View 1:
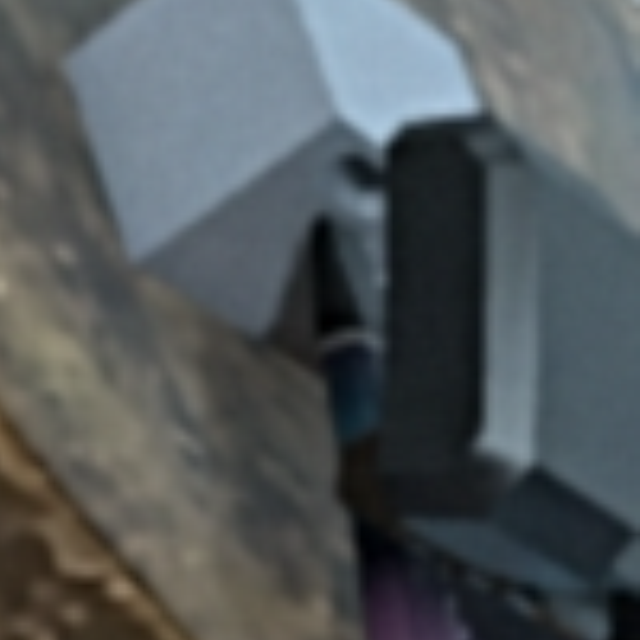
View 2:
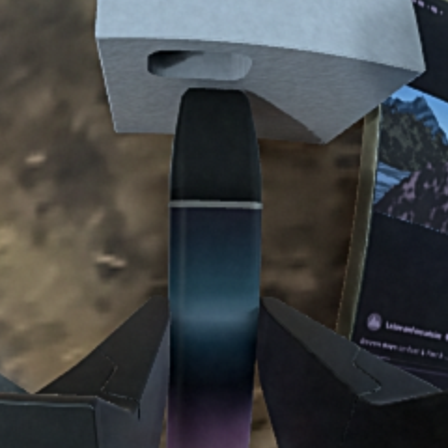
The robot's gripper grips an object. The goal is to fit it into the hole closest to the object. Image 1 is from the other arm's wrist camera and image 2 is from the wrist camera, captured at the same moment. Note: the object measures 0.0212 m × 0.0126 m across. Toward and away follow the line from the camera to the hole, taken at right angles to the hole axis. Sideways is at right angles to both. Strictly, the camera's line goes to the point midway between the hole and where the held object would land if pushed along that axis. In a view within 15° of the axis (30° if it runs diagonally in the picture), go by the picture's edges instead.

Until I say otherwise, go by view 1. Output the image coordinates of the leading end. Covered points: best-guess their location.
(335, 227)
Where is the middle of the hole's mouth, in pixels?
(360, 185)
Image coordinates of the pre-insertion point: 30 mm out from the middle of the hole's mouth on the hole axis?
(405, 324)
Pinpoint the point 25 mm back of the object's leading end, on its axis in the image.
(361, 348)
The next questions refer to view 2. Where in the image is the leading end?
(214, 91)
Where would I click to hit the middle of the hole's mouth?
(198, 65)
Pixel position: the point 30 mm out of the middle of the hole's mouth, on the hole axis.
(199, 202)
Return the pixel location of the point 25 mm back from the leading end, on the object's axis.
(215, 195)
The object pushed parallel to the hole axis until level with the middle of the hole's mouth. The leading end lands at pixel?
(214, 87)
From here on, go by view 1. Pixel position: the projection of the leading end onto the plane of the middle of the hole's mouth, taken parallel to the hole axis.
(334, 223)
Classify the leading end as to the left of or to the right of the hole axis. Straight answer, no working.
Left
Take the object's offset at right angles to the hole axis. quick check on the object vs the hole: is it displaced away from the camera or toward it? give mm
away from the camera, 9.6 mm
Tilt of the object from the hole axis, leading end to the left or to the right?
Right
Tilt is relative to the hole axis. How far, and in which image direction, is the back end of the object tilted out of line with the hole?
6° to the left
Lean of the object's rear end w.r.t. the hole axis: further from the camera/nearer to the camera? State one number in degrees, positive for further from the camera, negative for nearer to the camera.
4
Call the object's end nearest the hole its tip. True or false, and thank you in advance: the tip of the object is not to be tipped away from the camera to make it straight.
False
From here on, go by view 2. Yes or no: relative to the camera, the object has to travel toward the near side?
Yes
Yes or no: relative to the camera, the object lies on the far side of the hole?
Yes
